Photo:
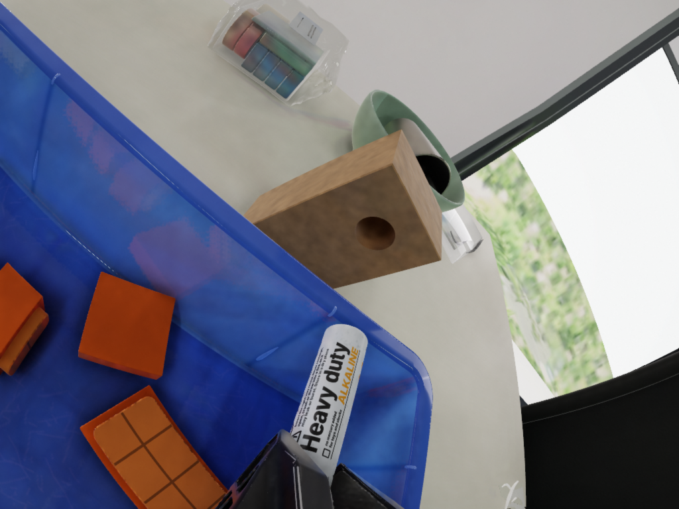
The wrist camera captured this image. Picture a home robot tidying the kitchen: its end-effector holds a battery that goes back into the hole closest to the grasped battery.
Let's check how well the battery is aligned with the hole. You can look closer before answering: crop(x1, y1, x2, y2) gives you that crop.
crop(140, 139, 510, 509)
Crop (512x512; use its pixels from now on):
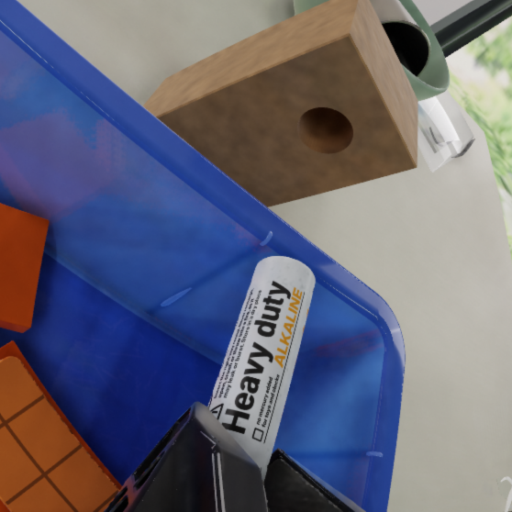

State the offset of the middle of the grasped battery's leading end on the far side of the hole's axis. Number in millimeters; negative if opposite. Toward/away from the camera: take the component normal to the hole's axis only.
4.7

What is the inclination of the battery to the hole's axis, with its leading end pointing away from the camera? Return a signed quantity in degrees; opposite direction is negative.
-0.2
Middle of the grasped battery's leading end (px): [286, 273]
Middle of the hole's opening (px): [325, 131]
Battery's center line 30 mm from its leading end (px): [251, 391]
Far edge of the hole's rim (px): [319, 152]
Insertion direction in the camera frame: [0.24, -0.63, 0.74]
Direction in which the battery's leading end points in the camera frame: [0.24, -0.63, 0.74]
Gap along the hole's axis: 49.5 mm
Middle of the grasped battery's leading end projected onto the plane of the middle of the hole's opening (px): [323, 143]
